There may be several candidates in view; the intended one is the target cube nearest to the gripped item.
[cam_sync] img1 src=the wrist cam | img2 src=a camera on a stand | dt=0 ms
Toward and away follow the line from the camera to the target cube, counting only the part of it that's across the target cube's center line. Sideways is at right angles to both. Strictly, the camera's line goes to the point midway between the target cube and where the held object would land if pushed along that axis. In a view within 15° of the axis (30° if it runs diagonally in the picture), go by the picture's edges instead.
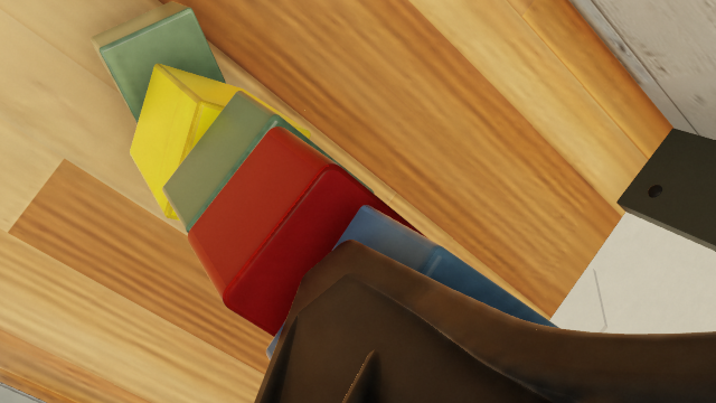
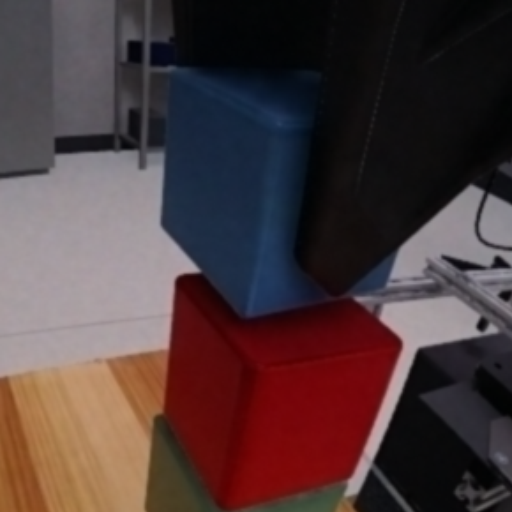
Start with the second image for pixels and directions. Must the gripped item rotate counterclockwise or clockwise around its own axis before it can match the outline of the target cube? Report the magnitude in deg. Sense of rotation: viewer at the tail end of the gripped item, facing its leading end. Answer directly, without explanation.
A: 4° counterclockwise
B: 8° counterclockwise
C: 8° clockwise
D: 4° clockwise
D
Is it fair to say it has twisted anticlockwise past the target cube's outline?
Yes
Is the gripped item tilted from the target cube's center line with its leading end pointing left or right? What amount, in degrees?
2° left
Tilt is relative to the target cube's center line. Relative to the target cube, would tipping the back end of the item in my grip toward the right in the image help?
No
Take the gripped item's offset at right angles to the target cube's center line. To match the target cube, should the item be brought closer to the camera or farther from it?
Closer
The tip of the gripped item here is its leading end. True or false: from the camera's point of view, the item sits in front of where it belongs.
False
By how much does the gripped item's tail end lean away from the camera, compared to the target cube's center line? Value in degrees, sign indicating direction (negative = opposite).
-8
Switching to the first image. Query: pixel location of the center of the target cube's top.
(337, 276)
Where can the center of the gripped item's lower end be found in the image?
(379, 317)
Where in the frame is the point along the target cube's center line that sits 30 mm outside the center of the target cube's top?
(421, 362)
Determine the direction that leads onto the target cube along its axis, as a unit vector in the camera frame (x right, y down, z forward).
[-0.40, -0.30, 0.87]
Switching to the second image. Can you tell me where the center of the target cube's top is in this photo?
(288, 305)
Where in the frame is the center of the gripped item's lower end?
(271, 257)
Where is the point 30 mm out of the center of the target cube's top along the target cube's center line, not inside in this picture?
(319, 118)
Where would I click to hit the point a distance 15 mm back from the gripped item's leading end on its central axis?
(287, 176)
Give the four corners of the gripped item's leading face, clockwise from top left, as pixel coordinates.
(157, 227), (290, 210), (387, 292), (242, 324)
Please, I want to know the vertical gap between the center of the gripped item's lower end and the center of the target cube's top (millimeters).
4.5
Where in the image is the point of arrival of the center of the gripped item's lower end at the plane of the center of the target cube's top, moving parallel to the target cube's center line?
(267, 280)
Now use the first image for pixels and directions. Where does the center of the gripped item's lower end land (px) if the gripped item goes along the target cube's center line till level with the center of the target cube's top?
(368, 306)
